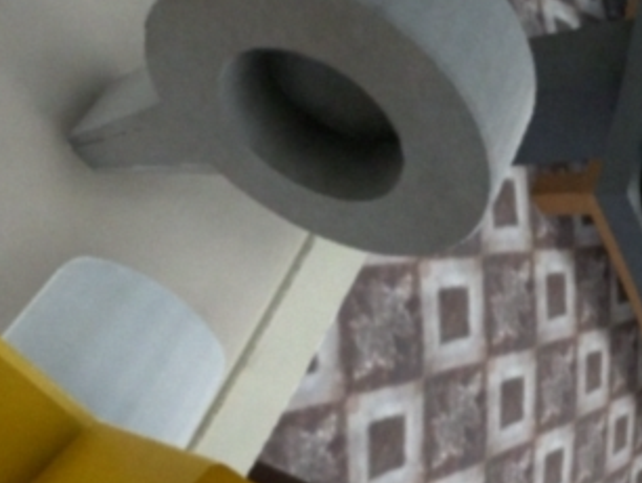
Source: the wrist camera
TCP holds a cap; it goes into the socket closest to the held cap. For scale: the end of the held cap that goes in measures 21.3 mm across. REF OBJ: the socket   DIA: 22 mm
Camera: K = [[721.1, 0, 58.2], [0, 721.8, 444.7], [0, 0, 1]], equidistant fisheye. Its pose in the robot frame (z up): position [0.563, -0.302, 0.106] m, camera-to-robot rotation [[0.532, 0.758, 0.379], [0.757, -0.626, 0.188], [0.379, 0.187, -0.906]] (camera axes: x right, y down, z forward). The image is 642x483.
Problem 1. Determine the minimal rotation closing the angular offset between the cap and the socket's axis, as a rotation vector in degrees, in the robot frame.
[5, 1, 2]

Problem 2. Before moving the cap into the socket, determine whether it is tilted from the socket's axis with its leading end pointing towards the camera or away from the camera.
Away

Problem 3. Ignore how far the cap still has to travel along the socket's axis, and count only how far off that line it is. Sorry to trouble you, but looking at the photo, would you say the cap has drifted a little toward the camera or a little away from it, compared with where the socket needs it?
away

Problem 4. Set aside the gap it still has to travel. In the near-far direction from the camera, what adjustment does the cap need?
Move it nearer the camera.

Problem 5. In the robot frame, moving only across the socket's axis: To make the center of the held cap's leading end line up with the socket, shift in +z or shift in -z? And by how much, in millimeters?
+z, 8.6 mm

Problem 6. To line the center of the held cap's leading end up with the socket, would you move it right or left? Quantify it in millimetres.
Right, 3.0 mm

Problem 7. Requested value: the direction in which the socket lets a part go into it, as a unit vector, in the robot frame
[-0.30, 0.96, 0.00]
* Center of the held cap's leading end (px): (145, 316)
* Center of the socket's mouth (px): (307, 129)
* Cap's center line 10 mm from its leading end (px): (93, 392)
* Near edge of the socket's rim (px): (346, 75)
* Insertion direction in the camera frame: [0.57, -0.82, 0.07]
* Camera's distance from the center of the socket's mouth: 8.0 cm
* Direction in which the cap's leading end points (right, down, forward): [0.55, -0.82, 0.16]
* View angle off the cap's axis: 68°
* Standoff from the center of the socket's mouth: 25.4 mm
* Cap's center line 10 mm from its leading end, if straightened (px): (92, 393)
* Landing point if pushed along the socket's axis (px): (262, 146)
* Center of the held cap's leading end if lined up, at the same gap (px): (184, 313)
